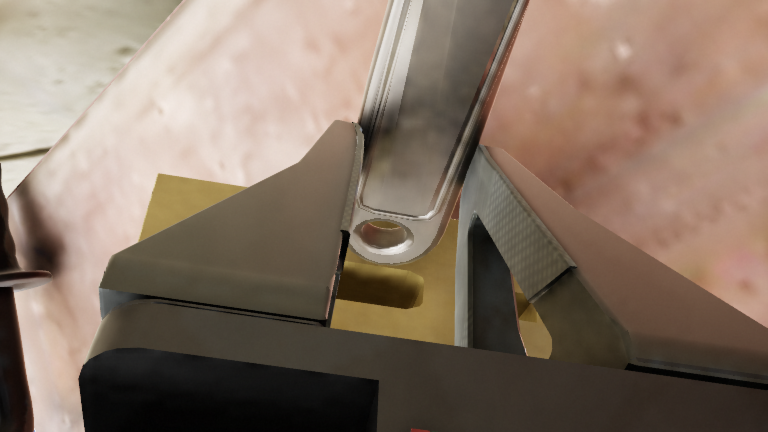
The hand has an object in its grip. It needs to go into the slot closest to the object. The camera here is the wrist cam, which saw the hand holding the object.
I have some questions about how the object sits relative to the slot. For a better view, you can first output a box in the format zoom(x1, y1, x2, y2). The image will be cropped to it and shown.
zoom(230, 0, 650, 420)
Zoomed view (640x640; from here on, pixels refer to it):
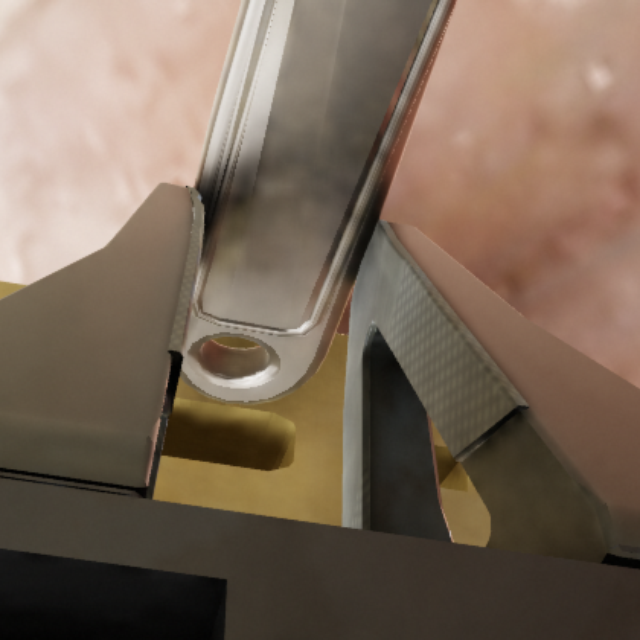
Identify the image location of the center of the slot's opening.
[215, 433]
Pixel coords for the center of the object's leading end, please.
[228, 389]
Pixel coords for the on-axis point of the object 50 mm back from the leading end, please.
[301, 158]
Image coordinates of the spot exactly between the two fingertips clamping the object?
[276, 247]
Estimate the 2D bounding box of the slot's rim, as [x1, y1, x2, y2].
[132, 396, 296, 470]
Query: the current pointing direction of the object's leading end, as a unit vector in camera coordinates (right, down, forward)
[-0.18, 0.59, 0.79]
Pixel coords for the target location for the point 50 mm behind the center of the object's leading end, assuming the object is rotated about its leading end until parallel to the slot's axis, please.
[286, 197]
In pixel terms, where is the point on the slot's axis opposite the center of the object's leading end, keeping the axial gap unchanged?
[224, 402]
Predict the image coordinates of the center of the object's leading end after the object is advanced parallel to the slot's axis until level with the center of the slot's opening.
[219, 420]
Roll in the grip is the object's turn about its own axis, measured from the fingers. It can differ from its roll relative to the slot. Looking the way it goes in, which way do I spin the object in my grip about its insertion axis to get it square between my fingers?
Counterclockwise
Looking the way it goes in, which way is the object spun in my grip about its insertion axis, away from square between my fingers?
Clockwise
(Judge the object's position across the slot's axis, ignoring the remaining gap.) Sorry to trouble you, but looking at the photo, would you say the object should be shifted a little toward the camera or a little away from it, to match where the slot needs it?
toward
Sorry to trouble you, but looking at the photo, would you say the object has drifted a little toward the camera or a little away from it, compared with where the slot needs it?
away
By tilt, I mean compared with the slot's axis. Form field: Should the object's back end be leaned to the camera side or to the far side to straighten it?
The back end should be leaned 7° to the camera side.
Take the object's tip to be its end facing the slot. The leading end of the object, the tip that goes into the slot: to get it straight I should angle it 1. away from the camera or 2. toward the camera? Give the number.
1
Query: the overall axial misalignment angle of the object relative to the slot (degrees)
7°
